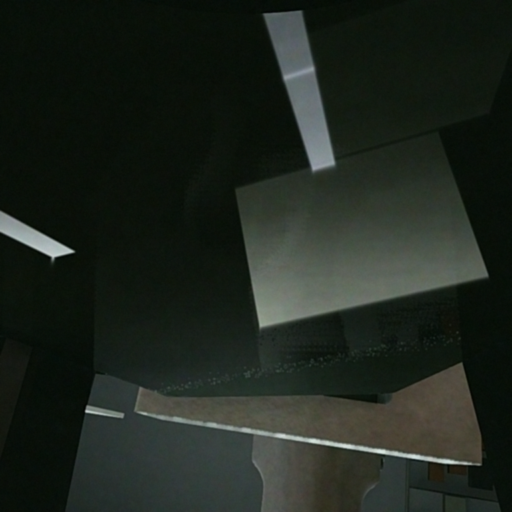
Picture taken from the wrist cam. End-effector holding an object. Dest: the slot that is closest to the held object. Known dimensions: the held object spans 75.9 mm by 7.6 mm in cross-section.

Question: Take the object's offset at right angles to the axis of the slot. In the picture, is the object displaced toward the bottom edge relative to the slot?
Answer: Yes
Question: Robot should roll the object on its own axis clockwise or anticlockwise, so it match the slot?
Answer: clockwise
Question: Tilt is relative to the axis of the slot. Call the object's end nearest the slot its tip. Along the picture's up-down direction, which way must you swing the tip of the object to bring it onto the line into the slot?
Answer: Downward
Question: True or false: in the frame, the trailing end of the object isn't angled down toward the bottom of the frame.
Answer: False
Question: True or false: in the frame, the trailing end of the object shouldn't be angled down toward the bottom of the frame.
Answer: True
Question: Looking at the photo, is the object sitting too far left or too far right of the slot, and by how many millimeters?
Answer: Too far left, 2 mm
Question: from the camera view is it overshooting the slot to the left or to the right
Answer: to the left
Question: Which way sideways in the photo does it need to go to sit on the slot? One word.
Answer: right
